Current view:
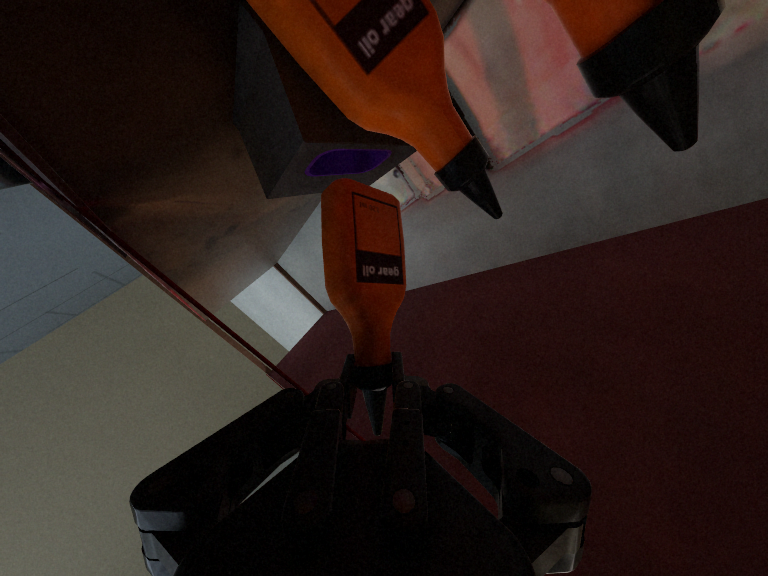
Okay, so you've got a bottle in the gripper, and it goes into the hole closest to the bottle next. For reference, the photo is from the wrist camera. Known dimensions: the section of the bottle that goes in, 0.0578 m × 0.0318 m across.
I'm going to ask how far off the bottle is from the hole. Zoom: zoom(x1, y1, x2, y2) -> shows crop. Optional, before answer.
zoom(160, 50, 600, 490)
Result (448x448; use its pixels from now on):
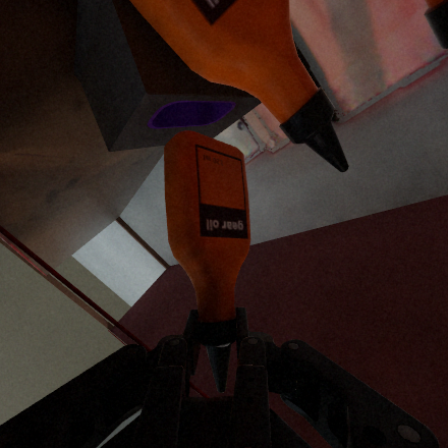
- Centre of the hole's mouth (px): [193, 115]
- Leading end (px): [205, 148]
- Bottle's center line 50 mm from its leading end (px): [210, 217]
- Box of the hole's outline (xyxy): [151, 102, 232, 127]
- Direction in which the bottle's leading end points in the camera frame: [-0.07, -0.99, 0.13]
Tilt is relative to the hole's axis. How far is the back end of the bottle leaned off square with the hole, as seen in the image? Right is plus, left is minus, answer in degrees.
-14°
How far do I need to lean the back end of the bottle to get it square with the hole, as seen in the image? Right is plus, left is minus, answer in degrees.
14°
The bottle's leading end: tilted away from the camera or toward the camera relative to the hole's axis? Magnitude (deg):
Away, 17°
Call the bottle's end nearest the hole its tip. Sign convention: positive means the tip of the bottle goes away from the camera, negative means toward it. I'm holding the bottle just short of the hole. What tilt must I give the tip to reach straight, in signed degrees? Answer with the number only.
-17
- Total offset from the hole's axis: 0.2 mm
